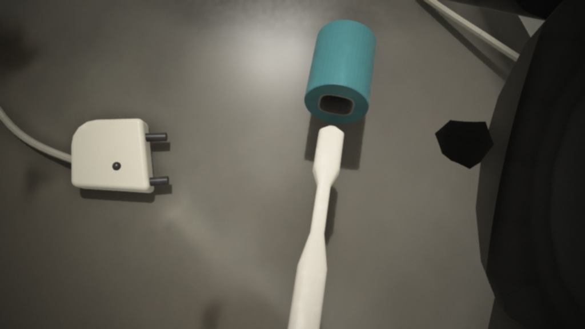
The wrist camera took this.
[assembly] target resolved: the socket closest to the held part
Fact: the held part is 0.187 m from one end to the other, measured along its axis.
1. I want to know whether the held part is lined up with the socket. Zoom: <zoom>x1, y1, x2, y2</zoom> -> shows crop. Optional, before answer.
<zoom>260, 70, 420, 230</zoom>
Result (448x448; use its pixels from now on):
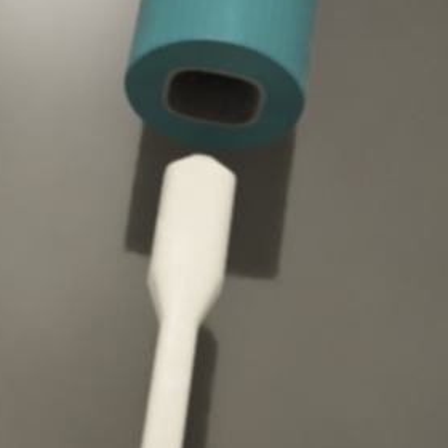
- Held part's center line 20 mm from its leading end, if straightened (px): (185, 263)
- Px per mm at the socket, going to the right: 5.9
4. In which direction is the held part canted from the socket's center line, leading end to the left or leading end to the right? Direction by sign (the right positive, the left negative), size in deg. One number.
-1
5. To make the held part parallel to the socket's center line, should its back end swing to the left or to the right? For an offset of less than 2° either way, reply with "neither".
neither
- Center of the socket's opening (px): (213, 97)
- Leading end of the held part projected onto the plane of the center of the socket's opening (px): (209, 115)
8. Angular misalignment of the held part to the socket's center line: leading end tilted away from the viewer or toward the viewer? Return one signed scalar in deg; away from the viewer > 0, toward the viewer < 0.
3
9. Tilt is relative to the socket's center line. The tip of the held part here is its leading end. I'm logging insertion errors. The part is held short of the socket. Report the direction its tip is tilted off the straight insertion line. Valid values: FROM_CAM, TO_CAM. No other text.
FROM_CAM
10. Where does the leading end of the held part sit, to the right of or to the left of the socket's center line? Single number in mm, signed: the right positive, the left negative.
-0.1
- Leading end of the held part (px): (201, 162)
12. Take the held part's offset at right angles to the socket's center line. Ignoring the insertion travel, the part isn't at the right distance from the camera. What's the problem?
It's too far from the camera.
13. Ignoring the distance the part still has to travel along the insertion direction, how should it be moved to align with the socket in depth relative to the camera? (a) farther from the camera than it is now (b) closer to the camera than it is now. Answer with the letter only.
b
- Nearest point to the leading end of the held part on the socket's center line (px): (205, 145)
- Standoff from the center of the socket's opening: 9.9 mm
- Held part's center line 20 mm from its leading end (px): (187, 260)
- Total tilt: 3°
